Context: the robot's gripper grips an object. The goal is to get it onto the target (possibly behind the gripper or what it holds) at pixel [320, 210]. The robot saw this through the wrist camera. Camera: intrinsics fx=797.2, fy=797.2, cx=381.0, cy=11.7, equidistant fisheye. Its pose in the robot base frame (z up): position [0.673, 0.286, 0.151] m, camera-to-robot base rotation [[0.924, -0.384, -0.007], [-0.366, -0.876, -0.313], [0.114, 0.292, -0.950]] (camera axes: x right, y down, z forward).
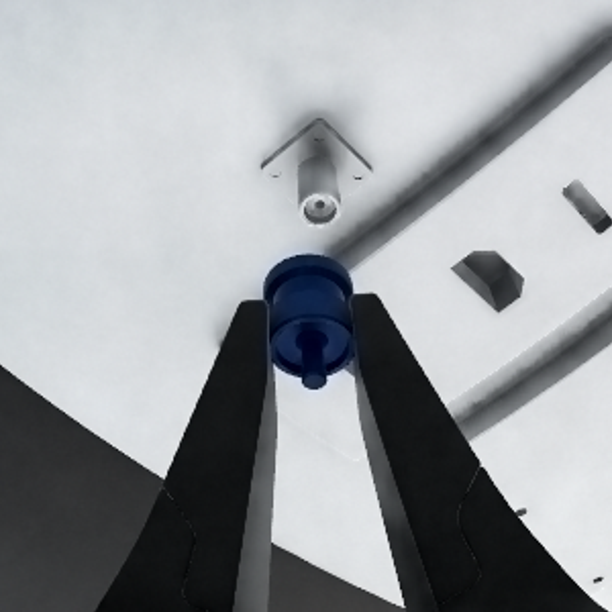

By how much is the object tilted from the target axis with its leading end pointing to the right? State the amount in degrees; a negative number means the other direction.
0
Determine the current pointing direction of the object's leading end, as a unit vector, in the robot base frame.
[0.01, 0.02, -1.00]
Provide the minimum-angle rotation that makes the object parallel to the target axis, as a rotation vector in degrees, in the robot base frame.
[-1, 0, 0]
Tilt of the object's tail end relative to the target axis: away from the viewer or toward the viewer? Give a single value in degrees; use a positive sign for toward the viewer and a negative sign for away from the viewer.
-1
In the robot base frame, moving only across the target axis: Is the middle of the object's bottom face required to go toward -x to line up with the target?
No
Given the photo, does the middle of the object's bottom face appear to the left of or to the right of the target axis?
Left
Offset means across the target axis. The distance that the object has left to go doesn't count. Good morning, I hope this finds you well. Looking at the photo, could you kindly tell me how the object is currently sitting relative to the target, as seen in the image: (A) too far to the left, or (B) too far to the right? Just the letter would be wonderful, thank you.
A
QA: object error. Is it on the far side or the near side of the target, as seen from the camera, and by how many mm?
Near side, 2.0 mm
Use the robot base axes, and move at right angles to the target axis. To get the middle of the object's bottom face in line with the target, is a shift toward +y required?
No
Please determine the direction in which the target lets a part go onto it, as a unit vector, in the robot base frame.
[0.00, 0.00, -1.00]
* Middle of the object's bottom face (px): (308, 287)
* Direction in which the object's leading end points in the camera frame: [-0.12, -0.32, 0.94]
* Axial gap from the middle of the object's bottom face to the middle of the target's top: 27.5 mm
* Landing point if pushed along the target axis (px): (303, 202)
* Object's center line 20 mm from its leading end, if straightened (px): (313, 369)
